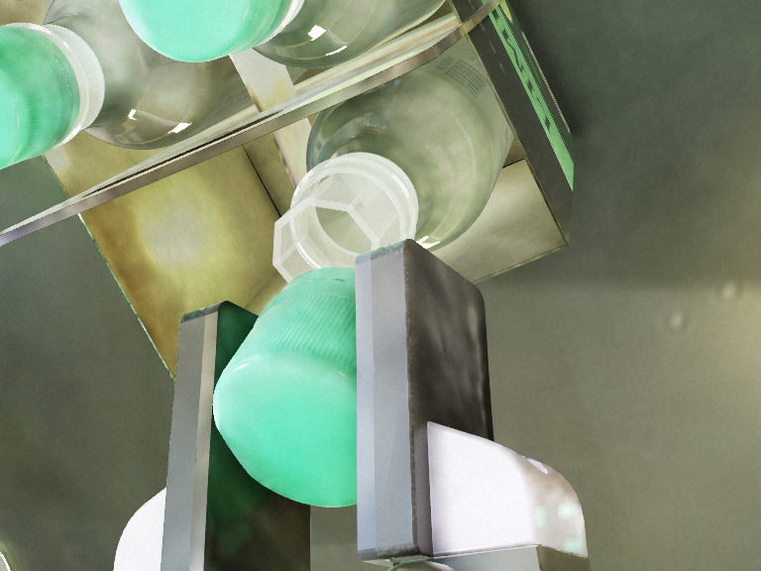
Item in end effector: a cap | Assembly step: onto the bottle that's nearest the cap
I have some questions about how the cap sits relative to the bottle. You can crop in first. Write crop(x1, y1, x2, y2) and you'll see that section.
crop(160, 130, 590, 560)
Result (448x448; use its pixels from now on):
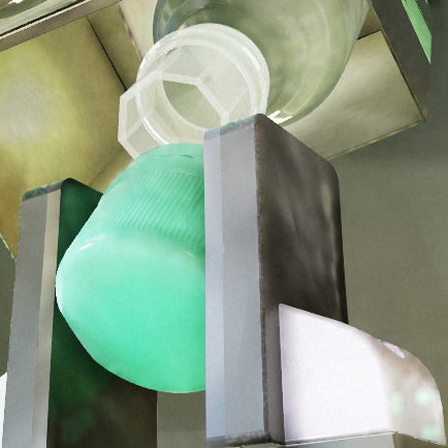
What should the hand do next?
Swing the cap's tail end 4° right and 11° up in the image, pivoting on its leading end. Shift the cap 1.44 cm left. Then push it straight on.
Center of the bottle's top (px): (171, 127)
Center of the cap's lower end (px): (202, 220)
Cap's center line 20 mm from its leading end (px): (150, 316)
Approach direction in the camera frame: [0.22, -0.36, 0.91]
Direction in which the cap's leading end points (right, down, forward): [0.29, -0.53, 0.80]
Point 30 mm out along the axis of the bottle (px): (114, 195)
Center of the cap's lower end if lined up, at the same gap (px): (102, 210)
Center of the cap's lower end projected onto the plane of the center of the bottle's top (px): (253, 134)
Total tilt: 12°
